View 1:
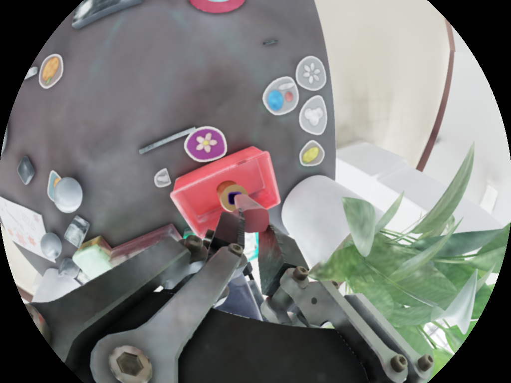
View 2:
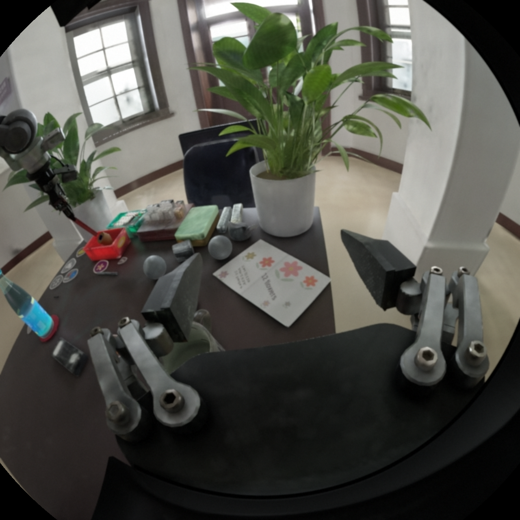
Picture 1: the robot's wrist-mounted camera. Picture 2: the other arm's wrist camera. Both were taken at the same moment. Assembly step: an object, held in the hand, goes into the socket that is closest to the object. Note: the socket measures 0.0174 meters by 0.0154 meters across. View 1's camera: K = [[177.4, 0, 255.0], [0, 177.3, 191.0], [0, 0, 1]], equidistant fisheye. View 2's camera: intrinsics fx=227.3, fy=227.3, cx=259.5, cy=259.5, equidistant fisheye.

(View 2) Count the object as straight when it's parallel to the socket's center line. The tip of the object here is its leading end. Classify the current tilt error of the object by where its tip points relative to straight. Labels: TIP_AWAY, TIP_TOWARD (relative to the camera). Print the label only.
TIP_AWAY

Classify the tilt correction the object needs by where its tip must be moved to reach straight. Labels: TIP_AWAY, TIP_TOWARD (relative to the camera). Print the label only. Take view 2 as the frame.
TIP_TOWARD

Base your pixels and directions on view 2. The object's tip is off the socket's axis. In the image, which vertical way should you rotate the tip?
Up

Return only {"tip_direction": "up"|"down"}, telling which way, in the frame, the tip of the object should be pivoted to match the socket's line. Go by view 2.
{"tip_direction": "up"}

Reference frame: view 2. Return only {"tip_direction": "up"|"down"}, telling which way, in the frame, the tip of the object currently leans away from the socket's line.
{"tip_direction": "down"}

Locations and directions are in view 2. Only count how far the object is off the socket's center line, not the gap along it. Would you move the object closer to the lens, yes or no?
Yes

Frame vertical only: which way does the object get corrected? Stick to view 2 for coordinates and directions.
Toward the bottom

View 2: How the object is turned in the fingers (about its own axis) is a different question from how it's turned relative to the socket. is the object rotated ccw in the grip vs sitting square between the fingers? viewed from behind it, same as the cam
yes
